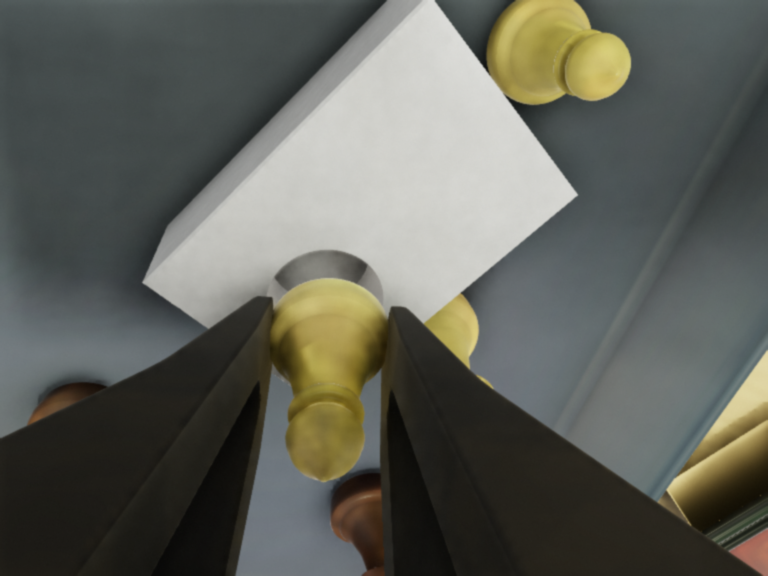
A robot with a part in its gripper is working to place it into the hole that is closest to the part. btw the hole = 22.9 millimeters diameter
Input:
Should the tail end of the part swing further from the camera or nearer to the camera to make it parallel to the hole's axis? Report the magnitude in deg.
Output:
1° further
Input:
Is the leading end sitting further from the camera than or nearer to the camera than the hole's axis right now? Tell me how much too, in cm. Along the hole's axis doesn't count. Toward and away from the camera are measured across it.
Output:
0.05 cm nearer
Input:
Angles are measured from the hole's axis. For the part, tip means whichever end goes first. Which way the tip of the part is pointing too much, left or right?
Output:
It points too much to the right.
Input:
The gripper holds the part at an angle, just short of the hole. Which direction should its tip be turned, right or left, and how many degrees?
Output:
Left, 6 degrees
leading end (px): (329, 328)
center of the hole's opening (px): (325, 302)
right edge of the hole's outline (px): (383, 294)
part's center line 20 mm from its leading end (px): (326, 403)
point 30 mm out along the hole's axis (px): (340, 405)
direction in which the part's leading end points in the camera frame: [-0.06, -0.49, 0.87]
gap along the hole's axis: 1.00 cm
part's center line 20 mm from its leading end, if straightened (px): (339, 402)
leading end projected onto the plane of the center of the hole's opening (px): (325, 300)
